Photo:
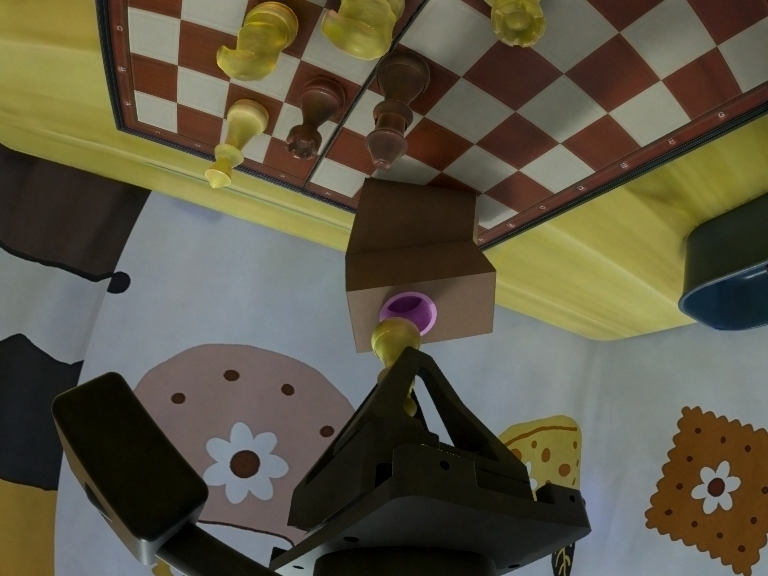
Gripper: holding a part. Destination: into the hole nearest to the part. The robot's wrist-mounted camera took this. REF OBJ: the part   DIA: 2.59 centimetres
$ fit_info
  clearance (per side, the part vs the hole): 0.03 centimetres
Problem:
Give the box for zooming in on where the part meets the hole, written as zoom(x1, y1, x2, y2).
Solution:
zoom(310, 240, 450, 380)
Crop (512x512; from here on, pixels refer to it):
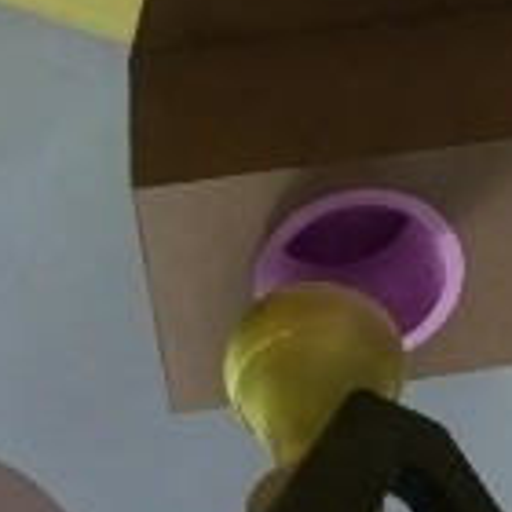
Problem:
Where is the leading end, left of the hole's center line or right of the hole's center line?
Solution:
Left
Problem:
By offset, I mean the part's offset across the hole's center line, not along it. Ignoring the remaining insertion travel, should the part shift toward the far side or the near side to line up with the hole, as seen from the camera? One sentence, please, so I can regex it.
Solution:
It should shift toward the near side.
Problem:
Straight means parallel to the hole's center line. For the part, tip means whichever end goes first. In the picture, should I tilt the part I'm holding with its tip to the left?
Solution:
Yes
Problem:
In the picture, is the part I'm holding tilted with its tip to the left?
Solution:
No
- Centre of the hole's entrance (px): (359, 281)
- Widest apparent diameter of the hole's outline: 177 px
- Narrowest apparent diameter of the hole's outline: 144 px
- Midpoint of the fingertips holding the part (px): (356, 456)
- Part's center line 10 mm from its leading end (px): (315, 392)
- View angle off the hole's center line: 35 deg
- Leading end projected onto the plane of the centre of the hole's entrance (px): (307, 309)
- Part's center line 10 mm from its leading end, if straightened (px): (324, 391)
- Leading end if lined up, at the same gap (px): (370, 319)
